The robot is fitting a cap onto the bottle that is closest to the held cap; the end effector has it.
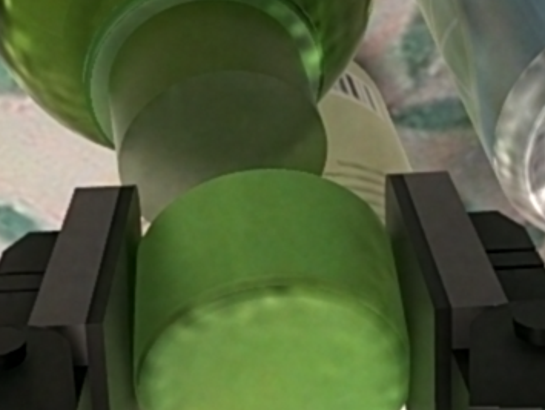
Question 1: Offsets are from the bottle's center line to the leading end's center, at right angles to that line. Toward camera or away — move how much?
2 mm toward the camera.
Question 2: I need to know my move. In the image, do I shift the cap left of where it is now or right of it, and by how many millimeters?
Left of it, 2 mm
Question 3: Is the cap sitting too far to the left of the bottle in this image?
No
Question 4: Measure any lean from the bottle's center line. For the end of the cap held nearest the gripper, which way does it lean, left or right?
left
